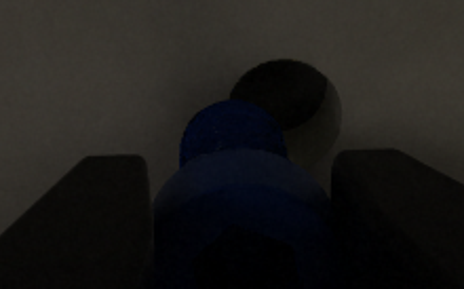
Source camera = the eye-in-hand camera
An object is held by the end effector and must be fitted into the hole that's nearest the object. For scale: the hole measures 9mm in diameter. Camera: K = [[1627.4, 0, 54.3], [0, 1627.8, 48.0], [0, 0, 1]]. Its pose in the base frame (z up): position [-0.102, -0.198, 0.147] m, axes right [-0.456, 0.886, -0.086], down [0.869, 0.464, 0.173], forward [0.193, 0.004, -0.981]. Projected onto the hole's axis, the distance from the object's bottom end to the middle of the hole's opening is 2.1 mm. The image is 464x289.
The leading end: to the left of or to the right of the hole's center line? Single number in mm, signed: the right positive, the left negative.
-4
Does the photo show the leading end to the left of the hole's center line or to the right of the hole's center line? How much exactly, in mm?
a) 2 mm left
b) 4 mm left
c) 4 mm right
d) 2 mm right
b
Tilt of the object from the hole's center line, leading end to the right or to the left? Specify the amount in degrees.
0°
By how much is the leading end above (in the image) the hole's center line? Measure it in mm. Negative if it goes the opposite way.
-2
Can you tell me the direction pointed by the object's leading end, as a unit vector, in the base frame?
[-0.06, -0.04, -1.00]
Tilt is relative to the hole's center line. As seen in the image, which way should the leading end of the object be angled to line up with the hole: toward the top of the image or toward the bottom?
bottom
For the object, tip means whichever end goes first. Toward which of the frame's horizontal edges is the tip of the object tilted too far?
Toward the top edge
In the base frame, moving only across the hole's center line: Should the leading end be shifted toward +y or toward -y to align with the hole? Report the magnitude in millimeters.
+y, 3 mm
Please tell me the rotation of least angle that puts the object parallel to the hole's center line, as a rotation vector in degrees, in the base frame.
[2, -3, 0]
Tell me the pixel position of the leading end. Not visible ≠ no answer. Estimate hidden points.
(232, 147)
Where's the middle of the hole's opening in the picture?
(283, 115)
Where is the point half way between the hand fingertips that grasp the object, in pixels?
(221, 230)
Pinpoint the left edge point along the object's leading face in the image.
(179, 146)
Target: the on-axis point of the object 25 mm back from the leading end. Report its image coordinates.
(243, 264)
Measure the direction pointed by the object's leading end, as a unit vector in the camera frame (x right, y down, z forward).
[0.08, -0.24, 0.97]
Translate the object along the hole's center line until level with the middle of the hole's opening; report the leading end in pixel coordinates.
(231, 141)
